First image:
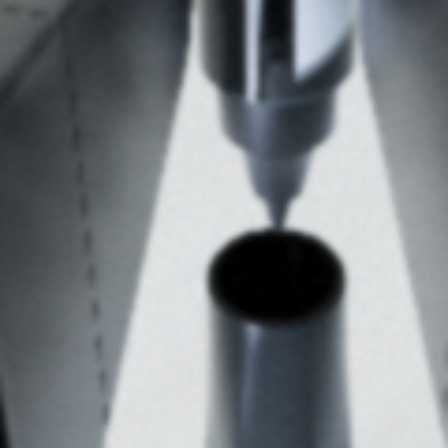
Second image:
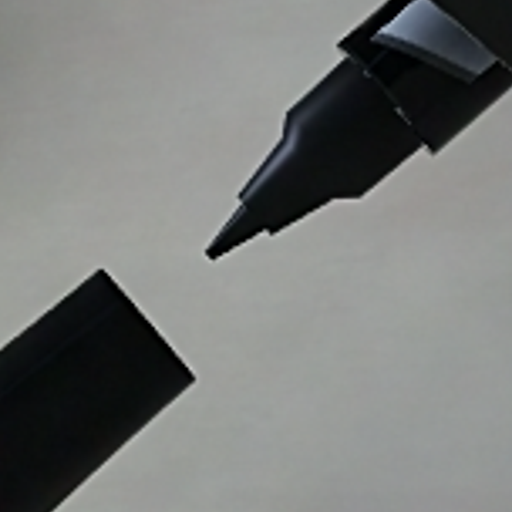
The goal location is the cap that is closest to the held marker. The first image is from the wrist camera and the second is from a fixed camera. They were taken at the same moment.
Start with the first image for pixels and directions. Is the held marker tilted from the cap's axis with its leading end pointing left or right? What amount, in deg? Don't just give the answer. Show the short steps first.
Leading end at [277, 227]
20 mm back along its center line: [277, 76]
If it were straight, that would be at [275, 74]
The difference has a component of 1.4 px right
At about 10.81 px/mm, that's 1.4 / 10.81 = 0.1 mm
Its tail end leans asin(0.1 / 20) = 0° that way
Final answer: 0 degrees
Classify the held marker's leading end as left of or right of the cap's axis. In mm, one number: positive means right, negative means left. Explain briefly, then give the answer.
Leading end at [277, 227], cap at [276, 276]
Gap along the axis ≈ 8.7 mm
Pushed straight in, it lands at [278, 287]
Its miss has a component of 2.6 px right
Scale that way ≈ 9.66 px/mm
Offset = 2.6 / 9.66 = 0.3 mm
Final answer: 0.3
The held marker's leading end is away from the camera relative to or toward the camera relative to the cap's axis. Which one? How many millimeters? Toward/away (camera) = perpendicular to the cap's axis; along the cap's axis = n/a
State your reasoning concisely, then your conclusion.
The first image: leading end at [277, 227], cap at [276, 276]
The second image: leading end at [208, 256], cap at [149, 323]
Let g be the gap along the axis, d the offset away from the first image's camera, and s the offset to the right in the first image
s ≈ 0.3 mm
In the first image it looks 4.9 mm out along the axis: 0.69 g + 0.72 d = 4.9
In the second image it looks 8.7 mm out along the axis: 1.0 g - 0.01 d + 0.01 s = 8.7
Solving: g = 8.7 mm, d = -1.5 mm
Final answer: 1.5 mm toward
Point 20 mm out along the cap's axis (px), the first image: [273, 132]
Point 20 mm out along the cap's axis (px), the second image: [303, 191]
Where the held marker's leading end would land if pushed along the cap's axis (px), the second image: [141, 313]
